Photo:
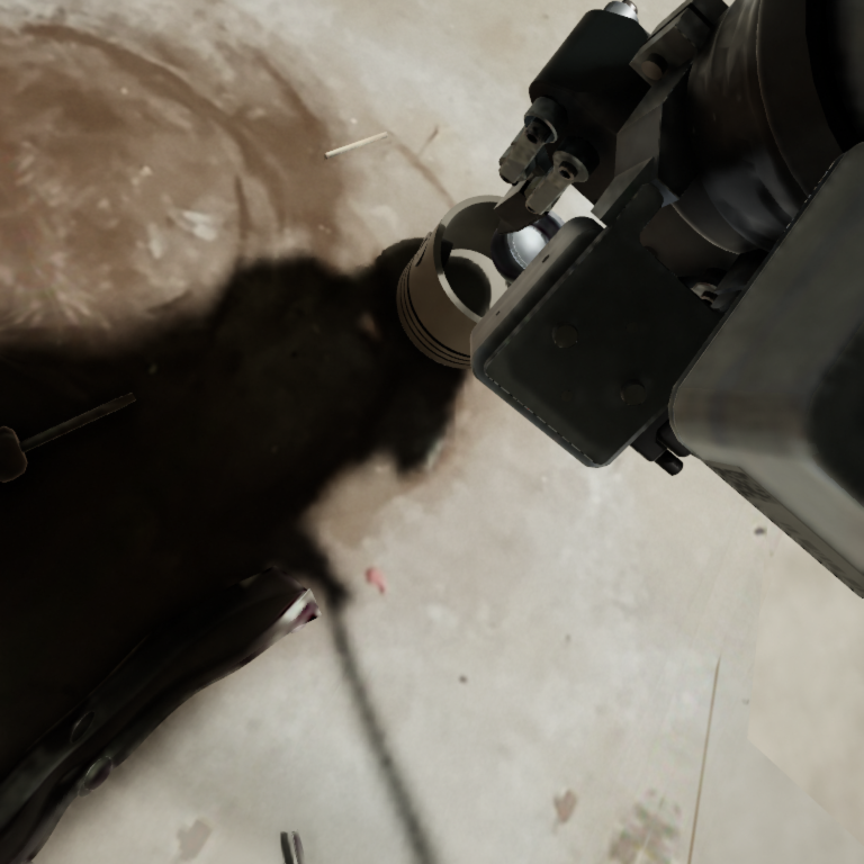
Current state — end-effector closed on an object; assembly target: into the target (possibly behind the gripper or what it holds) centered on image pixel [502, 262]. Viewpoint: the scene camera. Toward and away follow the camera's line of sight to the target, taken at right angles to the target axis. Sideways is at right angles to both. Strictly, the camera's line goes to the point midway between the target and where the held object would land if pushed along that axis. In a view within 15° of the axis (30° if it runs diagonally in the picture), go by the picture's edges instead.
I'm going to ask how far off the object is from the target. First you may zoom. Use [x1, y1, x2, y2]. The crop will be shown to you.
[390, 90, 660, 360]
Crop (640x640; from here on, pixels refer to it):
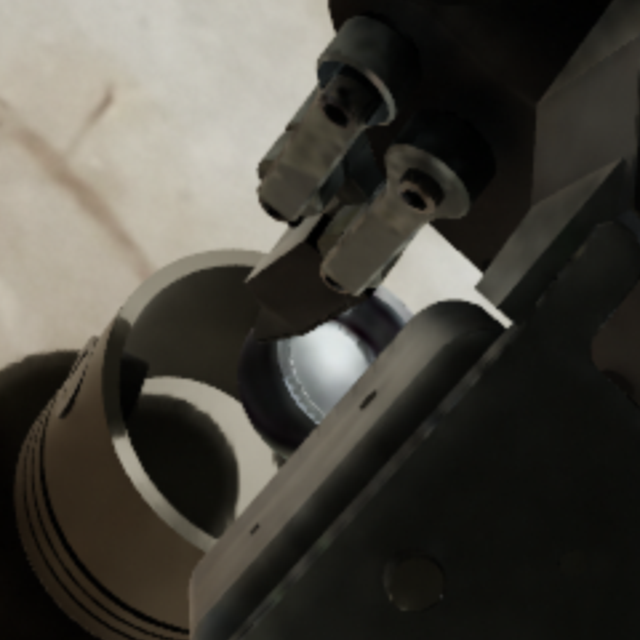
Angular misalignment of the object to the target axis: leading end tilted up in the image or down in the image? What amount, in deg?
Up, 4°
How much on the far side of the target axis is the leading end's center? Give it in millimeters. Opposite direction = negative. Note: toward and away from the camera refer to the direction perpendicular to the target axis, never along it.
6
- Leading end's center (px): [311, 390]
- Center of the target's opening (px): [266, 409]
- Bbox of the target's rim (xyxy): [118, 265, 405, 557]
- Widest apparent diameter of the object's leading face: 172 px
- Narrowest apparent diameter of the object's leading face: 142 px
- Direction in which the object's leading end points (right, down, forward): [-0.38, 0.16, 0.91]
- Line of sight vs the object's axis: 36°
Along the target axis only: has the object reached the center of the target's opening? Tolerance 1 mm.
No
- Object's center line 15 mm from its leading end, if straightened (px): [351, 351]
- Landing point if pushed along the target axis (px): [298, 402]
